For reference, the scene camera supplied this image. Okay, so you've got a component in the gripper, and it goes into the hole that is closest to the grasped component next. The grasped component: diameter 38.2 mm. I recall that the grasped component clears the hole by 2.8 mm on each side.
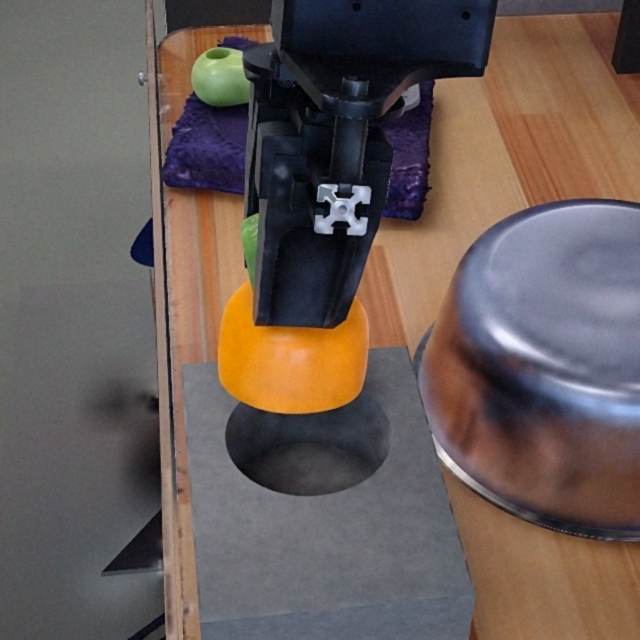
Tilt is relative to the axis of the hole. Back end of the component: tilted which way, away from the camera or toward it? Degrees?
Away from the camera, 16°
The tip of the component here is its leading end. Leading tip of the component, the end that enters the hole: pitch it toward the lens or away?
Away
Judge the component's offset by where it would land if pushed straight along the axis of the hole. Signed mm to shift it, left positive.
-4.7 mm
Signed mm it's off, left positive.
4.7 mm
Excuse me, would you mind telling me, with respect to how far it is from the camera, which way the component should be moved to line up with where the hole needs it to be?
Nearer the camera
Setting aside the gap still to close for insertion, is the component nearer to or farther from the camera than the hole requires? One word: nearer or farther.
farther
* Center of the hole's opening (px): (308, 433)
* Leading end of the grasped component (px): (290, 380)
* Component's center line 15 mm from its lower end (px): (295, 328)
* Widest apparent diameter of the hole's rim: 166 px
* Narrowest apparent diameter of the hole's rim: 120 px
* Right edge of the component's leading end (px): (362, 385)
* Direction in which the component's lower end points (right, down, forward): [-0.09, 0.90, 0.43]
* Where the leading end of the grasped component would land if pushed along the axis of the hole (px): (290, 418)
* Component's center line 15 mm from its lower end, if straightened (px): (290, 336)
